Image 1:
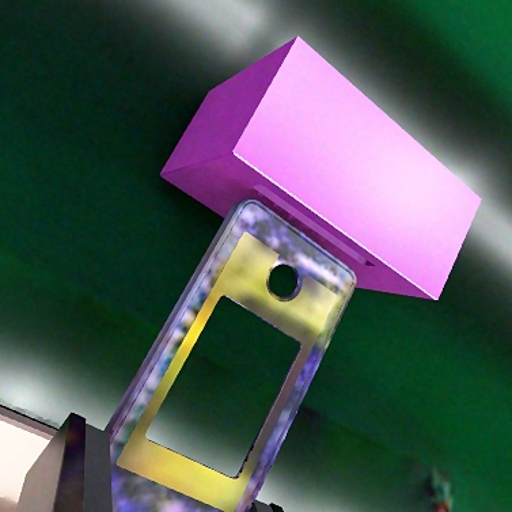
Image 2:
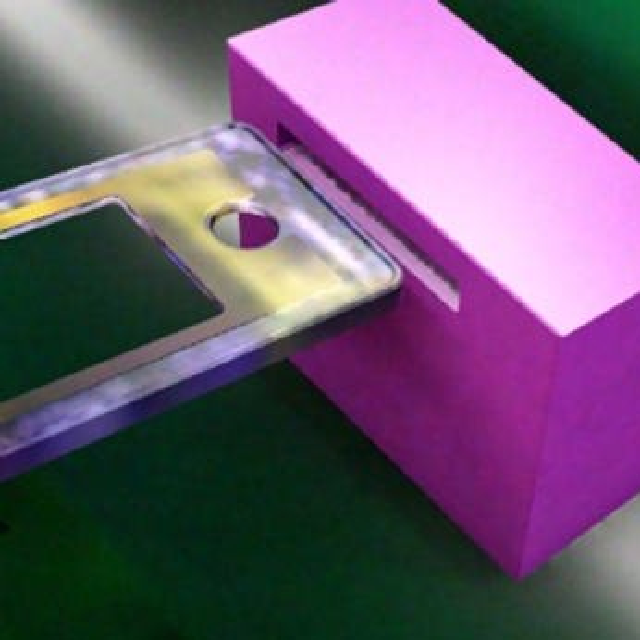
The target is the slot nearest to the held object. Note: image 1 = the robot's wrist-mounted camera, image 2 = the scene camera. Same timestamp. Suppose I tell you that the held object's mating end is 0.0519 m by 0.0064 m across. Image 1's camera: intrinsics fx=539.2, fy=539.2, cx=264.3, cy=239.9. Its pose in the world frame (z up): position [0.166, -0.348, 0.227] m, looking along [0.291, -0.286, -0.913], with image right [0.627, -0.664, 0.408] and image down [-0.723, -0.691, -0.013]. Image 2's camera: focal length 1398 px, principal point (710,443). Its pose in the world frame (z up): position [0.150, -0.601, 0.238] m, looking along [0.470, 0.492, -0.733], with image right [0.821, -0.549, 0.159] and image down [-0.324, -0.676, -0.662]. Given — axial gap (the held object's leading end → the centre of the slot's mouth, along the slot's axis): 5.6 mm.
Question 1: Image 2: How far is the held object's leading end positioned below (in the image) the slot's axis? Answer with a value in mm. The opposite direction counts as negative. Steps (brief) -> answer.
Leading end at (326,206), slot at (365,214)
Gap along the axis ≈ 5.6 mm
Pushed straight in, it lands at (351,195)
Its miss has a component of 23.2 px up in the image
Scale that way ≈ 5.58 px/mm
Offset = 23.2 / 5.58 = 4.2 mm
Answer: -4.2
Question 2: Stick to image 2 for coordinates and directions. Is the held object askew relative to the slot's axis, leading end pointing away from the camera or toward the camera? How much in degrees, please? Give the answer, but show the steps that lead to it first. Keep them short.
Leading end at (326,206)
50 mm back along its center line: (64,304)
If it were straight, that would be at (72,322)
The difference has a component of 2.0 px toward the camera
At about 1.83 px/mm, that's 2.0 / 1.83 = 1.1 mm
Its back end leans asin(1.1 / 50) = 1° that way, so its leading end points away from the camera
Answer: 1 deg away
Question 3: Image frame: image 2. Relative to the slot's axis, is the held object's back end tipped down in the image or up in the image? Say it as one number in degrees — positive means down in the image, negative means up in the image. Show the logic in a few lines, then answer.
Leading end at (326,206)
50 mm back along its center line: (64,304)
If it were straight, that would be at (72,322)
The difference has a component of 19.4 px up in the image
At about 6.43 px/mm, that's 19.4 / 6.43 = 3.0 mm
Its back end leans asin(3.0 / 50) = 3° that way, so its leading end points down in the image
Answer: -3
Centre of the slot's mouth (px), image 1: (316,227)
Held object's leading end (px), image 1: (303,236)
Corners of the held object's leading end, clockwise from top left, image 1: (242,195), (251,193), (359,273), (347,273)
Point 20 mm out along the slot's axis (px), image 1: (290,279)
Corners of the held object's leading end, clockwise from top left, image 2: (249,118), (411,273), (408,299), (249,145)
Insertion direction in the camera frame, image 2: [0.67, -0.47, 0.57]
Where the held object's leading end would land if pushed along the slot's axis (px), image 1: (310,221)
